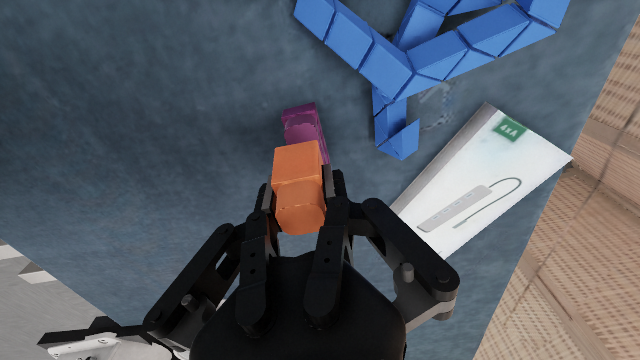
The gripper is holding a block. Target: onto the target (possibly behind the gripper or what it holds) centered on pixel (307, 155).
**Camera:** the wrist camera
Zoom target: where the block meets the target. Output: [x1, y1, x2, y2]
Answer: [210, 100, 390, 280]
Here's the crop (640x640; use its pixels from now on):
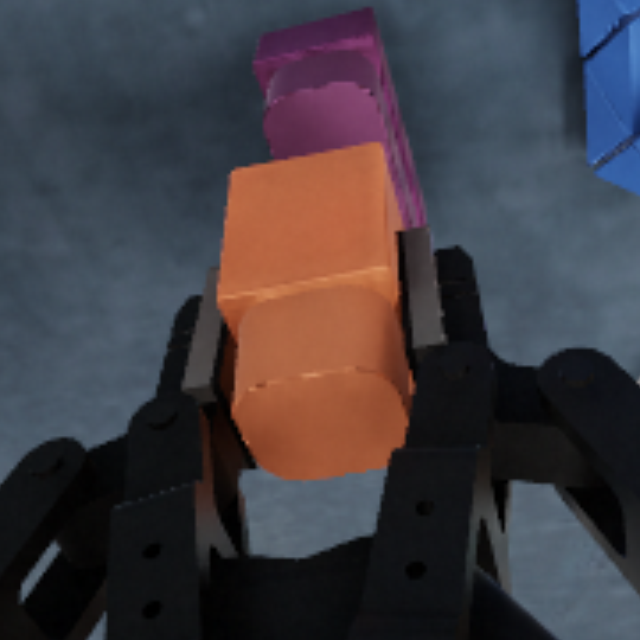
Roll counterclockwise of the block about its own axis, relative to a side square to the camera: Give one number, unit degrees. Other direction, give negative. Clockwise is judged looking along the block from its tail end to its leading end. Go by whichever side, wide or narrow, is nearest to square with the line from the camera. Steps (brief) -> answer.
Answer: Across its leading end, its midline runs from x=275, y=280 to x=411, y=254
Square to the camera, that would run from x=272, y=269 to x=412, y=265
So it's rolled about 13° counterclockwise
=> 13
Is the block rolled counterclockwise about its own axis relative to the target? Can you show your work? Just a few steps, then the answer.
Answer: Across its leading end, its midline runs from x=275, y=280 to x=411, y=254
Matched to the target, that would run from x=276, y=281 to x=411, y=252
So it's rolled about 2° clockwise
=> no
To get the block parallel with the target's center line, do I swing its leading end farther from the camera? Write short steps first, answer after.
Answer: If it were straight, the block would be seen about 36° from end-on
It's seen about 43° from end-on
Its tail end leans 43 - 36 = 7° farther from the camera, so its leading end points closer to the camera
=> yes
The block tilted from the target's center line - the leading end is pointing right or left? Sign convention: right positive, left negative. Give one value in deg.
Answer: -2
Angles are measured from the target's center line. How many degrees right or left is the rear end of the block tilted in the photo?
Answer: 2° right.
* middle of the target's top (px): x=345, y=196
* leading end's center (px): x=343, y=267
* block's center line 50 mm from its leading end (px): x=348, y=452
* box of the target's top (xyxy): [250, 72, 428, 300]
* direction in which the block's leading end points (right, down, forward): [-0.06, -0.69, 0.72]
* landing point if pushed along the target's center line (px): x=344, y=195
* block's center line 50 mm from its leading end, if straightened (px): x=339, y=430
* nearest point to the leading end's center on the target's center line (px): x=344, y=268
